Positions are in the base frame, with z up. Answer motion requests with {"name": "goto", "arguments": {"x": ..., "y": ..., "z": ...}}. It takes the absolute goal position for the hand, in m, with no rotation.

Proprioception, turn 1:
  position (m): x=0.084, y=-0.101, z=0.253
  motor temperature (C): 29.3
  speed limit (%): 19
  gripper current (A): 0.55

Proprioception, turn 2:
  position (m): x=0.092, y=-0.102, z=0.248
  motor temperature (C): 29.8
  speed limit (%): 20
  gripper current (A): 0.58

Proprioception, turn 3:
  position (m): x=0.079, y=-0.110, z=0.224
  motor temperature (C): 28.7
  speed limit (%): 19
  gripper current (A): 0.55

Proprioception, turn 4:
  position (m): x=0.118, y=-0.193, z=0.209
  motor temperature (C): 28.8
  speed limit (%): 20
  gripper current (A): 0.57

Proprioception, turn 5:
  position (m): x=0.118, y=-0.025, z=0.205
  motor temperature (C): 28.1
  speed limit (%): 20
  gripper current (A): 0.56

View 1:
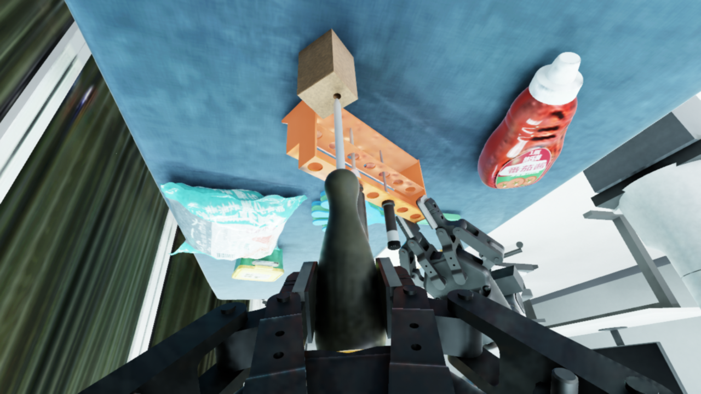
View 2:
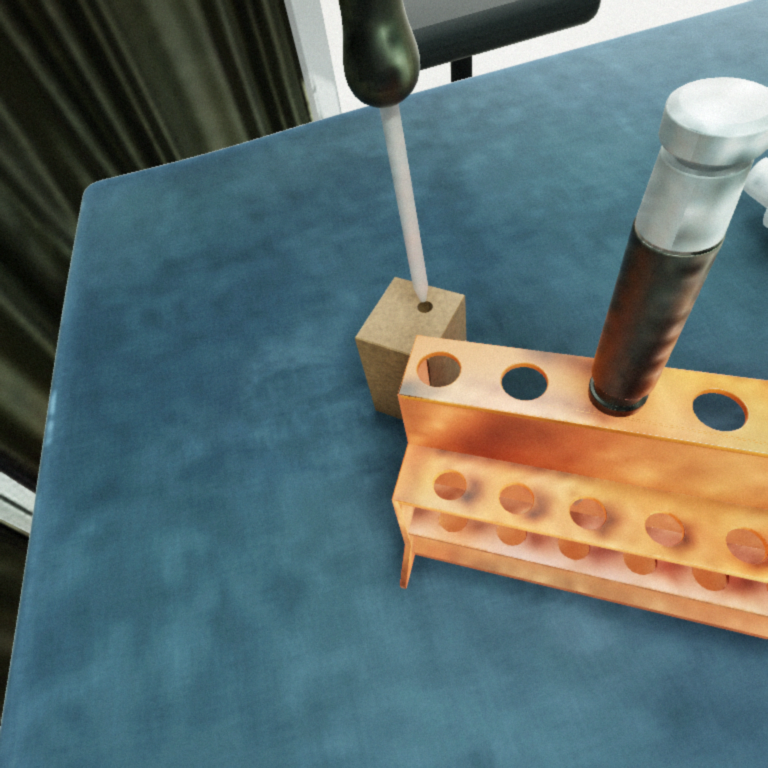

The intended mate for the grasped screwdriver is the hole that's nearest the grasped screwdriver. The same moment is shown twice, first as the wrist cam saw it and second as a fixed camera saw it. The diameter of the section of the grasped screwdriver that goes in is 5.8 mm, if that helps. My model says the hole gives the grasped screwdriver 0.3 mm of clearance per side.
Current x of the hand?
0.118 m
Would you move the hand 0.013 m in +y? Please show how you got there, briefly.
Now at x=0.118, y=-0.025, z=0.205
Move by x=0.000, y=0.013, z=0.000
x: 0.118 + 0.000 = 0.118
y: -0.025 + 0.013 = -0.012
z: 0.205 + 0.000 = 0.205
Final answer: {"name": "goto", "arguments": {"x": 0.118, "y": -0.012, "z": 0.205}}
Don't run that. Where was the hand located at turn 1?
x=0.084, y=-0.101, z=0.253
